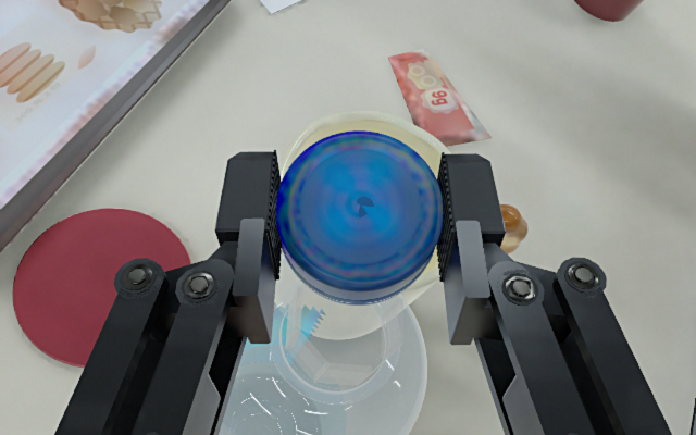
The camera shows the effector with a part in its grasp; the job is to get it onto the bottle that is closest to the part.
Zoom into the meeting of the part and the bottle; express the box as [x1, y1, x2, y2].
[220, 85, 570, 435]
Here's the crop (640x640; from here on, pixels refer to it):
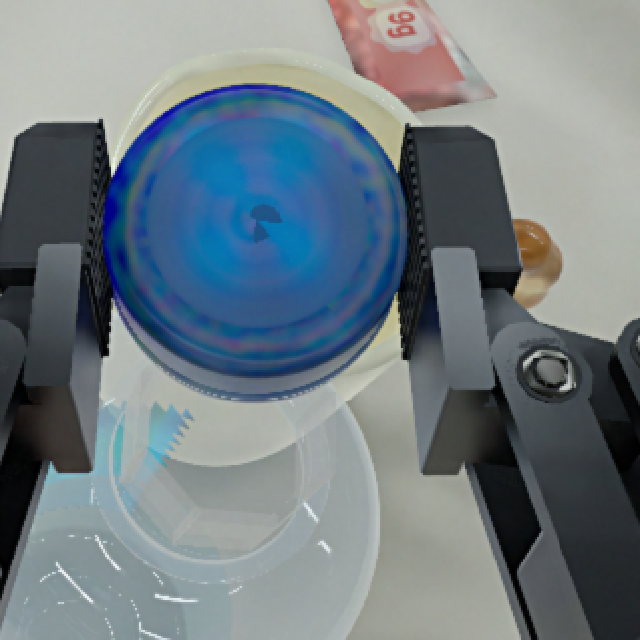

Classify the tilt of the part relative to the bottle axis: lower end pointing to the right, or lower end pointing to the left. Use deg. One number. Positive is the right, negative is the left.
12.0

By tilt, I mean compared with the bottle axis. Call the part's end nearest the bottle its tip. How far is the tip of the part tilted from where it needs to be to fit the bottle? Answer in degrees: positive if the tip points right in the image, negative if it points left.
+12.0°

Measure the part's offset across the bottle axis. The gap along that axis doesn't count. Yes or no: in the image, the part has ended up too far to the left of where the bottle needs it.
Yes

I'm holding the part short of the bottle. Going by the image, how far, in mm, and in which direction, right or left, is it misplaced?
2.1 mm, left

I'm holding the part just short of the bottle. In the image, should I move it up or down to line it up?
down

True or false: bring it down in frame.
True

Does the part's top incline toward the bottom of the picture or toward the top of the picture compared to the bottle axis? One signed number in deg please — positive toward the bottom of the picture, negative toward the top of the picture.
10.4

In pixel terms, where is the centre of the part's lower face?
(251, 266)

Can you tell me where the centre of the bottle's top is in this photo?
(239, 421)

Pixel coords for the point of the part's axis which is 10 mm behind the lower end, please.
(254, 240)

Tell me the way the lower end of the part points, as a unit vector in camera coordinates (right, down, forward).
[-0.01, 0.29, 0.96]

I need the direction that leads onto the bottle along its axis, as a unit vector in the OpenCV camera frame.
[-0.23, 0.45, 0.87]

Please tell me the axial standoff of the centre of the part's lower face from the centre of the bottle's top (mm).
15.1

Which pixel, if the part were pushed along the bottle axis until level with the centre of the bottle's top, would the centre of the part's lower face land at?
(222, 318)

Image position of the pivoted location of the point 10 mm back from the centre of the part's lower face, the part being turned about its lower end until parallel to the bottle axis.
(274, 225)

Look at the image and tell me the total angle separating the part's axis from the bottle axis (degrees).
16.0
